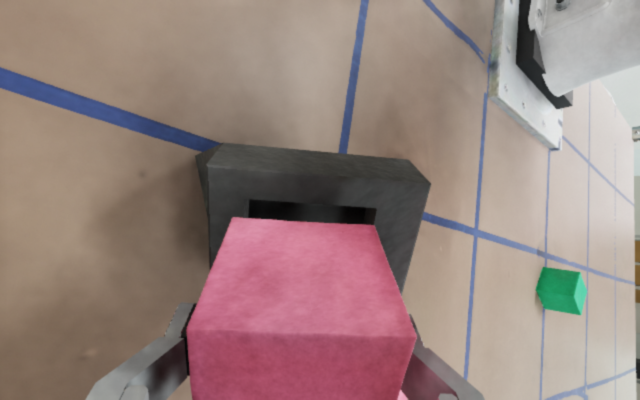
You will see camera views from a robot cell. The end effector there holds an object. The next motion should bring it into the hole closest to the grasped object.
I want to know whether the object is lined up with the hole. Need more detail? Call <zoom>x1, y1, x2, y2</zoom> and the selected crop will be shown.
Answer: <zoom>170, 30, 540, 400</zoom>
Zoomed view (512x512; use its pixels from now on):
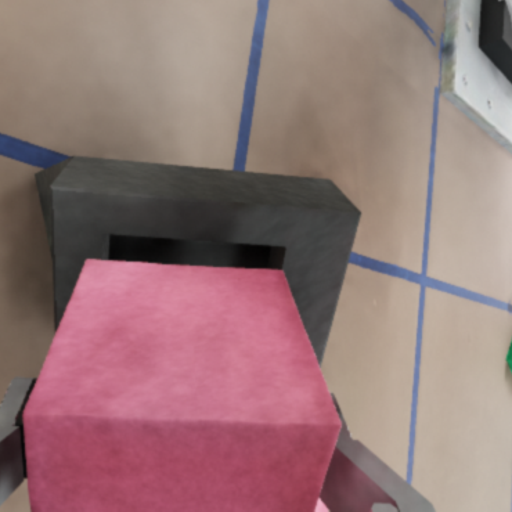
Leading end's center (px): (177, 343)
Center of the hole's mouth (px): (185, 318)
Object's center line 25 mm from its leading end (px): (176, 402)
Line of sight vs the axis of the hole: 35 degrees
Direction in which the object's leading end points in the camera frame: [-0.06, -0.43, 0.90]
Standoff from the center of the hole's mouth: 19 mm
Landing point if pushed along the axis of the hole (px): (177, 309)
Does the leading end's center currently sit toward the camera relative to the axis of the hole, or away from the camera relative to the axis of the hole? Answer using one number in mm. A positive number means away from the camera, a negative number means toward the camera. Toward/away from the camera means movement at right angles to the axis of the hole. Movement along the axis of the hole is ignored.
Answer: -4
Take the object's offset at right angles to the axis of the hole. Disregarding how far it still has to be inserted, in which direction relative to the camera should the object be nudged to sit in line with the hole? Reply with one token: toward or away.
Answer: away
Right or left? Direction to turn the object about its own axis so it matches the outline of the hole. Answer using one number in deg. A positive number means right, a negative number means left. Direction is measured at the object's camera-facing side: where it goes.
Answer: 0
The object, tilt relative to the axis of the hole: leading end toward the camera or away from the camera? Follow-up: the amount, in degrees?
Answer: 1 degree toward
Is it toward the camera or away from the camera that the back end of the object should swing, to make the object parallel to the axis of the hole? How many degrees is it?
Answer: 1 degree toward
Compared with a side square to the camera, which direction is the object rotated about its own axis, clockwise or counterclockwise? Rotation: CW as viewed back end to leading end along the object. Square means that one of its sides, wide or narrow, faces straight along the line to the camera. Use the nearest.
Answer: Clockwise
